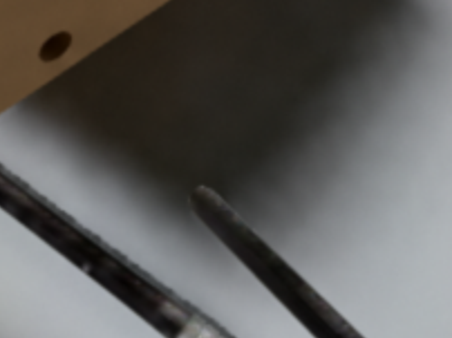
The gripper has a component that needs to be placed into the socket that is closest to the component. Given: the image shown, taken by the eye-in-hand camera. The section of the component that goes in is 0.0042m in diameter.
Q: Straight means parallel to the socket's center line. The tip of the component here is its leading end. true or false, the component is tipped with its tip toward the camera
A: false

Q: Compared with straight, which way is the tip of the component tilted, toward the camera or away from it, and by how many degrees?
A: Away from the camera, 11°

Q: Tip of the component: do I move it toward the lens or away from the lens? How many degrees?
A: Toward the lens, 11°

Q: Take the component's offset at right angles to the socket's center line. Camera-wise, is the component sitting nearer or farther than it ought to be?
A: farther
